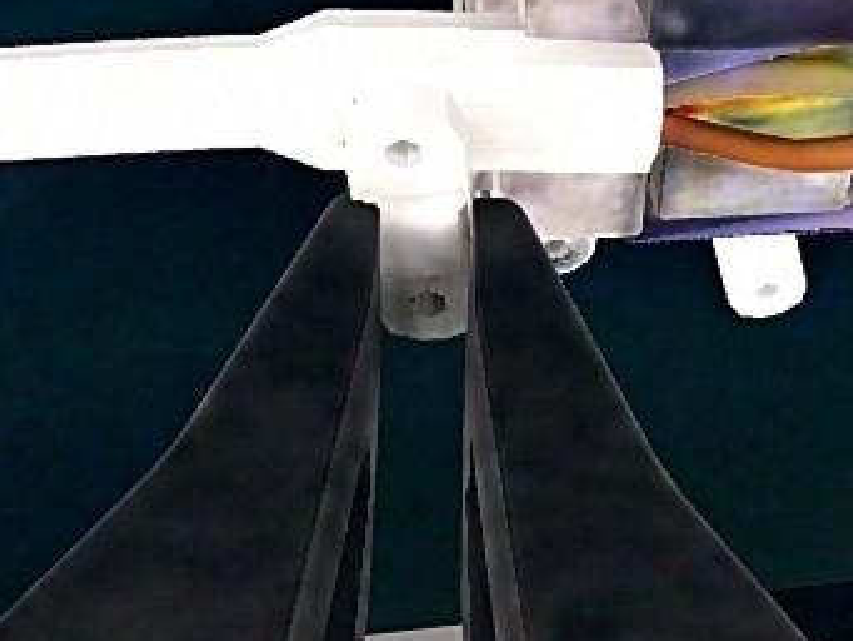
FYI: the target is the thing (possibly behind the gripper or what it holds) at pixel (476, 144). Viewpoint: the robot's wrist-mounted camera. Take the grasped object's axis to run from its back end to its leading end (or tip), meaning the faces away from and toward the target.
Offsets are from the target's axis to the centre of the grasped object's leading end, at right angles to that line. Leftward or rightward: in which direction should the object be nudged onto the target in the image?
Rightward
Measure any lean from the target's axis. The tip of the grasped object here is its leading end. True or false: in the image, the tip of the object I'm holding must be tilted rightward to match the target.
False
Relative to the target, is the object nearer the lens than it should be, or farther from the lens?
Nearer
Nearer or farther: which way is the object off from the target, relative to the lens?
Nearer
